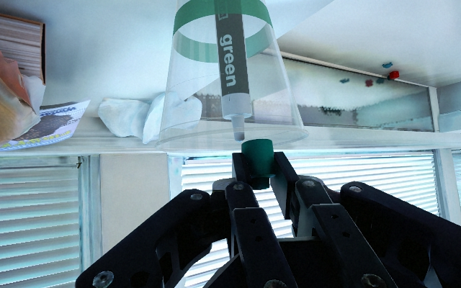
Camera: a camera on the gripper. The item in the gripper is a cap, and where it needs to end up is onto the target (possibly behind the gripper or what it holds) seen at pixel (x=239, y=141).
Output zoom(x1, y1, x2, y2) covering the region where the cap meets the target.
zoom(210, 120, 310, 220)
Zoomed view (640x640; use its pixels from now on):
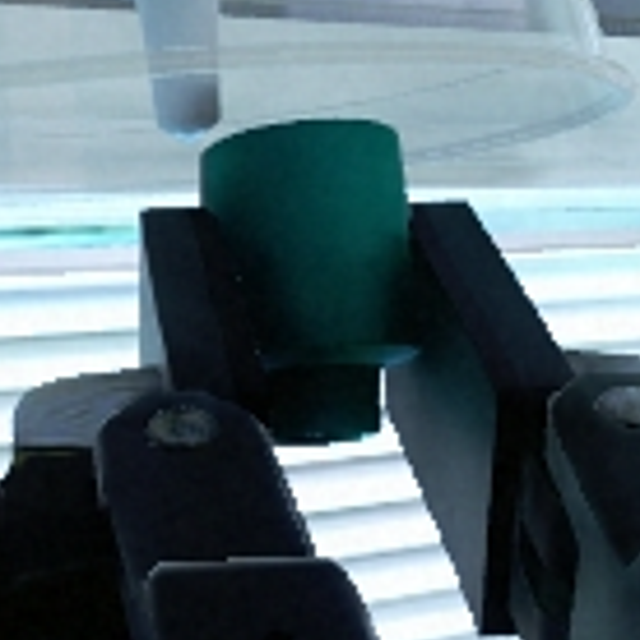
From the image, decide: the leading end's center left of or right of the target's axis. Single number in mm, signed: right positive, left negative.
9.8
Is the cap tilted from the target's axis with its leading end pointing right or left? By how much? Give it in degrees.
1° right
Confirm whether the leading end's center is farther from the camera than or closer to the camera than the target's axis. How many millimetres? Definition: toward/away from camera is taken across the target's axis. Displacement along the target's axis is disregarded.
Hard to tell from this view: probably between 5.0 mm closer and 10.0 mm farther. A closer look or another angle would help.
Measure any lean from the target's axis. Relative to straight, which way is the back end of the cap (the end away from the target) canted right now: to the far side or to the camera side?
Camera side
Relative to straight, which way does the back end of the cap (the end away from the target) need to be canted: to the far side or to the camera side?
Far side
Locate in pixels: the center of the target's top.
[189, 139]
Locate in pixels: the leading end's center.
[297, 142]
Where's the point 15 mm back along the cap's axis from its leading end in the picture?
[311, 303]
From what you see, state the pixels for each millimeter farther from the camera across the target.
1.4
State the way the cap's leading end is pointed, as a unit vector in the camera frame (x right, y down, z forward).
[-0.05, -0.96, 0.27]
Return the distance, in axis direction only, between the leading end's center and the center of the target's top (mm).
1.5
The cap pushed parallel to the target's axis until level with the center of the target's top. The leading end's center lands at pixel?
[296, 126]
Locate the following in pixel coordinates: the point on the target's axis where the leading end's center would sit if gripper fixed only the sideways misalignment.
[191, 154]
